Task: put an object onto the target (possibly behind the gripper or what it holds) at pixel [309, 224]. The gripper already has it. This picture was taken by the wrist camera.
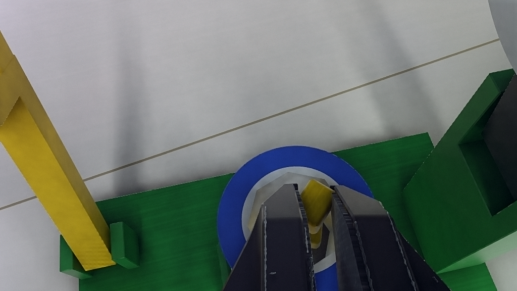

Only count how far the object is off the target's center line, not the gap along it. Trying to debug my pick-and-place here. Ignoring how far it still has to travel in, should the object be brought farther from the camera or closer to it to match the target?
Farther
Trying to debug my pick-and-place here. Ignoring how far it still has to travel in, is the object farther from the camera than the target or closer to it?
Closer
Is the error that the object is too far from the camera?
No
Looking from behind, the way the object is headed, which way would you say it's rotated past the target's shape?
Clockwise.
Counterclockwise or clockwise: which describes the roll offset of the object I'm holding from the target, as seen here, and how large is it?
Clockwise, 25°.
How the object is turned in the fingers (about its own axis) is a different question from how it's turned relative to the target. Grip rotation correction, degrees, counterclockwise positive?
+34°
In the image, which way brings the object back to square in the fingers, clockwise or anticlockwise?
anticlockwise
